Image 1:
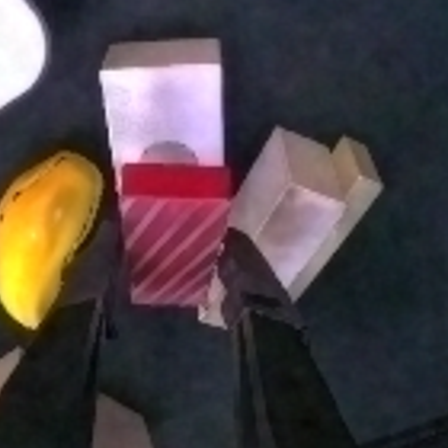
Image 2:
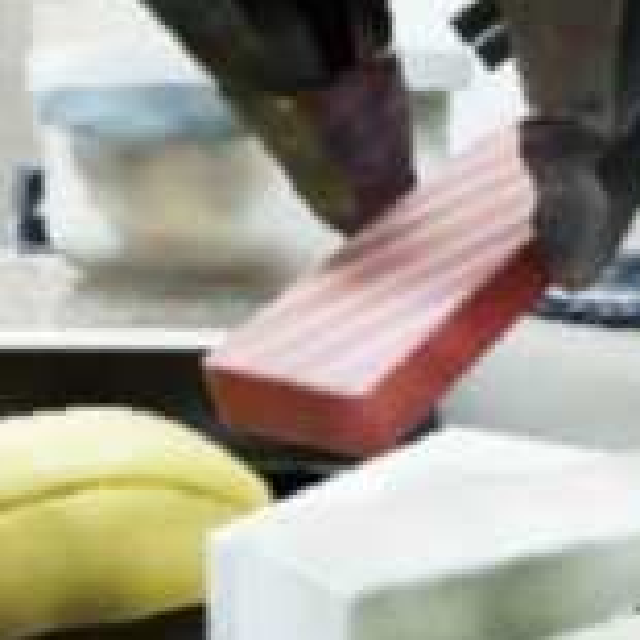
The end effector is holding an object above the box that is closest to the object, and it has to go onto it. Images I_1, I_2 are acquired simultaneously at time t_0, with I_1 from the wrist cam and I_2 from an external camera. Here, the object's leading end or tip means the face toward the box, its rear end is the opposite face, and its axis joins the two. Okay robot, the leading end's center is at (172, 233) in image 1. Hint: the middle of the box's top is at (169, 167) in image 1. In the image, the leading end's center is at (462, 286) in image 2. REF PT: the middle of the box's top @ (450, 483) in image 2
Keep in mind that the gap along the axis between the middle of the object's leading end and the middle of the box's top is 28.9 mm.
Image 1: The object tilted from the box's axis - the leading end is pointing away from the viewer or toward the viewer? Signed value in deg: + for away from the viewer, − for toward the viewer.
-23.9

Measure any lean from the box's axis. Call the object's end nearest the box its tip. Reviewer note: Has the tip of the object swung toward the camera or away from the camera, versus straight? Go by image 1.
The tip has swung 23.9° toward the camera.

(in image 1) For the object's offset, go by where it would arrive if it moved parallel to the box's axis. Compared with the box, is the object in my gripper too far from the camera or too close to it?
It's too far from the camera.

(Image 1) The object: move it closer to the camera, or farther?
Closer

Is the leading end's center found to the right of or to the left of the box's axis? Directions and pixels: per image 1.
Right

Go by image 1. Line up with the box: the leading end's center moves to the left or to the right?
Left

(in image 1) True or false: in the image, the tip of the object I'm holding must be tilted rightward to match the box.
True

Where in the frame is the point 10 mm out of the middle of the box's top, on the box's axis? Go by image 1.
(167, 186)

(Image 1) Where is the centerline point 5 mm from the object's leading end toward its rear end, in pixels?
(171, 249)

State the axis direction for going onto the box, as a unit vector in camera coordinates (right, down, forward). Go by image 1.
[0.03, -0.63, 0.78]

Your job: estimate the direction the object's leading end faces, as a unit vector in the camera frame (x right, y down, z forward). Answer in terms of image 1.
[0.02, -0.89, 0.46]

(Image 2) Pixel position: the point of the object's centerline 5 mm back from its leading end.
(456, 254)

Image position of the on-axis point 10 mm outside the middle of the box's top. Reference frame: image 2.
(453, 415)

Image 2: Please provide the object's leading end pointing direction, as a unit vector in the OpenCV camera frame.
[0.18, 0.75, 0.64]

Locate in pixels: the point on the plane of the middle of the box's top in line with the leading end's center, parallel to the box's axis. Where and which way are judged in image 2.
(453, 490)

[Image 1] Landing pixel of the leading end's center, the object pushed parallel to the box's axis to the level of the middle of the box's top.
(175, 174)
